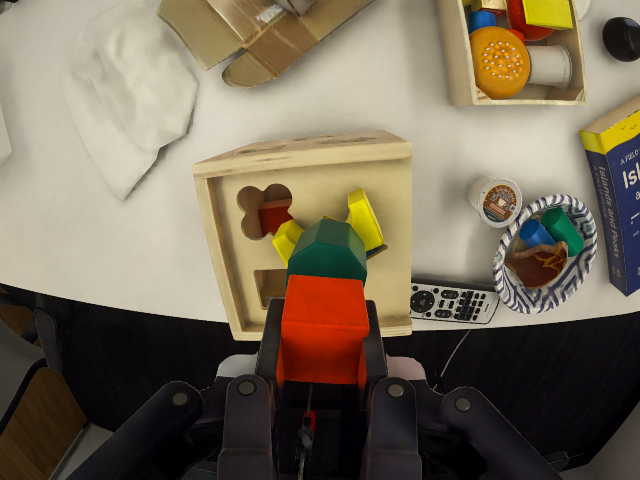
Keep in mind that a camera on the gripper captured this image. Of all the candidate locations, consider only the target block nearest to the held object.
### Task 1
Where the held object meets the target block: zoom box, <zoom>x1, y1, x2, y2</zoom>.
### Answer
<zoom>220, 210, 400, 390</zoom>
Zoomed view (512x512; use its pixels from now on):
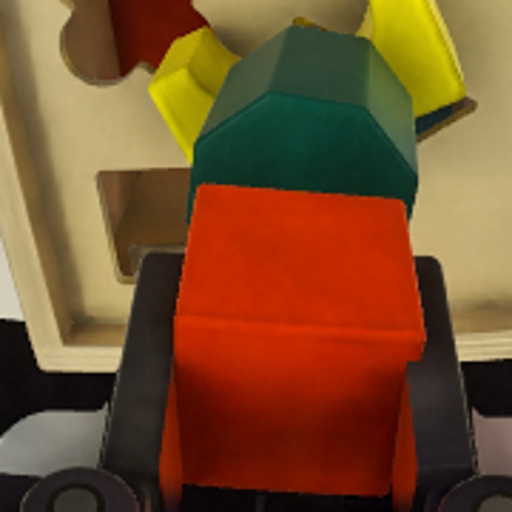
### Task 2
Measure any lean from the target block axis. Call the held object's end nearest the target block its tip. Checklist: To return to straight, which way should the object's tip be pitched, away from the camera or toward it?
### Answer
The tip should be pitched 4° away from the camera.
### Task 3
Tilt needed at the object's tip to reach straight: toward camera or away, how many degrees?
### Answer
Away, 4°
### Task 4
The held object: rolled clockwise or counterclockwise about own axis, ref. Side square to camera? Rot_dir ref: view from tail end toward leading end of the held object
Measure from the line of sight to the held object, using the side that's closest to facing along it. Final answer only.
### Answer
clockwise
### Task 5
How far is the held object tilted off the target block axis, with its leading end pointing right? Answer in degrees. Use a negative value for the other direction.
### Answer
-4
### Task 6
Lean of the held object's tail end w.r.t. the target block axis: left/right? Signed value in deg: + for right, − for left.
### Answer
+4
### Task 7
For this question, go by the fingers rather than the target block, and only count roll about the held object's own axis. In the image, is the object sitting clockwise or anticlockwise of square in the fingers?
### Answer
clockwise
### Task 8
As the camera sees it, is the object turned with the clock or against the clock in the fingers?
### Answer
with
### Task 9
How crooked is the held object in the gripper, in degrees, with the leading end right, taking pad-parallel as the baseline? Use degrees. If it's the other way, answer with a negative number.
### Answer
0
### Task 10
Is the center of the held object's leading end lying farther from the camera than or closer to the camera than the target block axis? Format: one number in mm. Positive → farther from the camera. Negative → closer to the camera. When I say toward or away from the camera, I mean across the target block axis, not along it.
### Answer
-1.2
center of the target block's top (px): (299, 205)
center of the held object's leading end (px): (292, 274)
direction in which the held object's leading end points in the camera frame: [0.02, -0.45, 0.89]
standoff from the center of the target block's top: 22.7 mm
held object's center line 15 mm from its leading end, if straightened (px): (284, 336)
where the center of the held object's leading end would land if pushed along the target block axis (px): (302, 199)
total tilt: 6°
